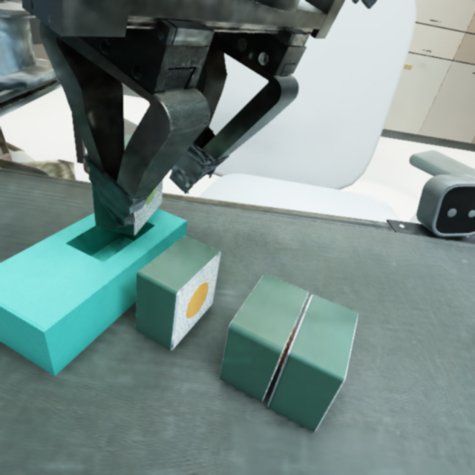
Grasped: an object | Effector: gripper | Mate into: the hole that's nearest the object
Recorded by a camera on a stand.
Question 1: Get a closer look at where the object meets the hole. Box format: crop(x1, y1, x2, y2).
crop(40, 130, 250, 340)
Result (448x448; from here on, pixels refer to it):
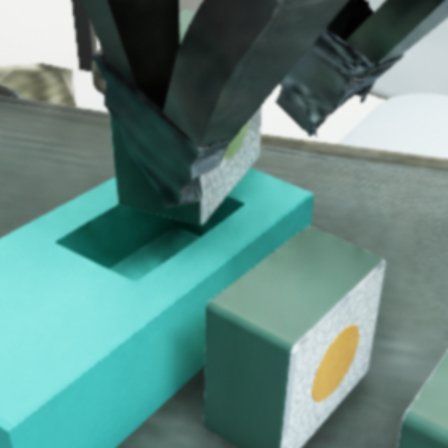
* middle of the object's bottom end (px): (194, 180)
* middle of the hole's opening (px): (156, 221)
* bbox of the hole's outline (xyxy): [52, 172, 247, 282]
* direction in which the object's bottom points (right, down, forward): [-0.17, 0.81, 0.56]
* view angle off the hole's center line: 55°

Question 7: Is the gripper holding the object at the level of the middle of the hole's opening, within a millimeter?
no
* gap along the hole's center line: 5 mm
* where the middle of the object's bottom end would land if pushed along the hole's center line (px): (194, 196)

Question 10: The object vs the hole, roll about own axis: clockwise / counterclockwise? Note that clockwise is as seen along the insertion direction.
counterclockwise

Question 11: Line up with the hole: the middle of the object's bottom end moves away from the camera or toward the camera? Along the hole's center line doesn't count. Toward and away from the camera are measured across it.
toward

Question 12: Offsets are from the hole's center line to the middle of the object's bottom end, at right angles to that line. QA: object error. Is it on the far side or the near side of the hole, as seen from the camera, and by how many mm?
Far side, 11 mm

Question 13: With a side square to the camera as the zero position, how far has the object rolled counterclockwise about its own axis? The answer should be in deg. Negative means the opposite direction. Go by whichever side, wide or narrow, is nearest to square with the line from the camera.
-25

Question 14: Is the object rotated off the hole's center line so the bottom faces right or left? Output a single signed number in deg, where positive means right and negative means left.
-1

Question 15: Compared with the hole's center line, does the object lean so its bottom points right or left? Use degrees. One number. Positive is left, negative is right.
1

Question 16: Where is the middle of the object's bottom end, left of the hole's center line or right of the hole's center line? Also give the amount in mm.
right, 9 mm
